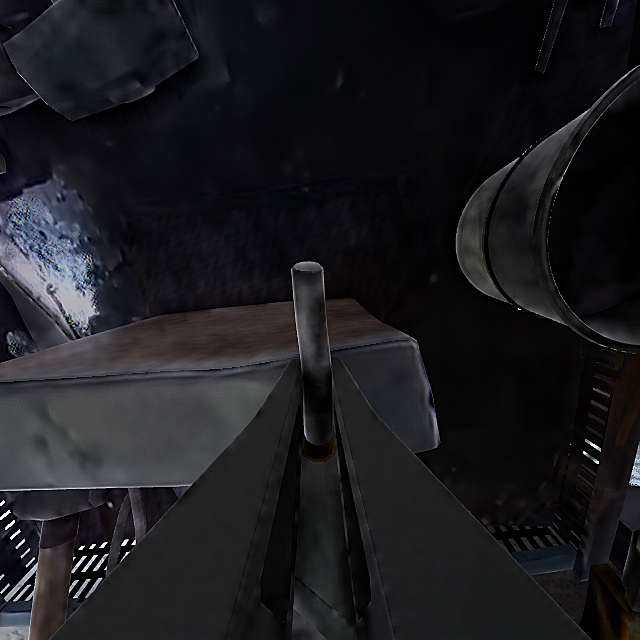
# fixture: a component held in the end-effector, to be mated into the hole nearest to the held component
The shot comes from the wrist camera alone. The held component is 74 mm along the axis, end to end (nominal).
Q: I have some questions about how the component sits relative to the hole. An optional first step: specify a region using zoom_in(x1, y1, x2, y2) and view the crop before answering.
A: zoom_in(220, 350, 380, 510)
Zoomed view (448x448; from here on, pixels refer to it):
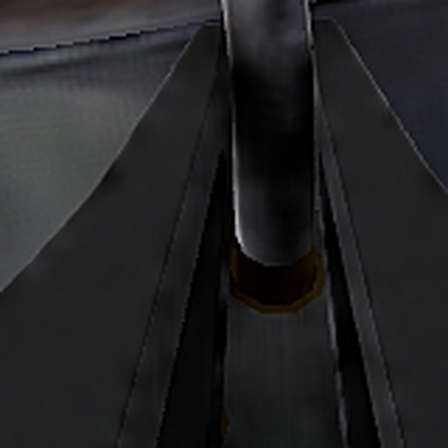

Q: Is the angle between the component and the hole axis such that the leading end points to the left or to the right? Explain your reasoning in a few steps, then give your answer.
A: Leading end at (275, 234)
30 mm back along its center line: (269, 94)
If it were straight, that would be at (286, 67)
The difference has a component of 15.5 px to the left
At about 7.76 px/mm, that's 15.5 / 7.76 = 2.0 mm
Its back end leans asin(2.0 / 30) = 4° that way, so its leading end points to the right
Answer: right

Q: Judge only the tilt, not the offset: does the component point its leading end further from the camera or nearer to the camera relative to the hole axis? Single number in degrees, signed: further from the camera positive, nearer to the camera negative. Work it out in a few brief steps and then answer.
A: If it were straight, the component would be seen about 42° from end-on
It's seen about 32° from end-on
Its back end leans 42 - 32 = 10° nearer to the camera, so its leading end points further from the camera
Answer: 10

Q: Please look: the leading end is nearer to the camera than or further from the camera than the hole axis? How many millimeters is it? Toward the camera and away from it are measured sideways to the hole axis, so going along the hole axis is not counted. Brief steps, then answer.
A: Leading end at (275, 234), hole at (274, 269)
Gap along the axis ≈ 3.1 mm
Pushed straight in, it lands at (274, 249)
Its miss has a component of 19.6 px further from the camera
Scale that way ≈ 5.67 px/mm
Offset = 19.6 / 5.67 = 3.5 mm
Answer: further, 3.5 mm
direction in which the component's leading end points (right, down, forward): [0.02, 0.83, 0.55]
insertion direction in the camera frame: [-0.05, 0.91, 0.41]
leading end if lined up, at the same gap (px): (275, 253)
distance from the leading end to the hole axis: 3.5 mm
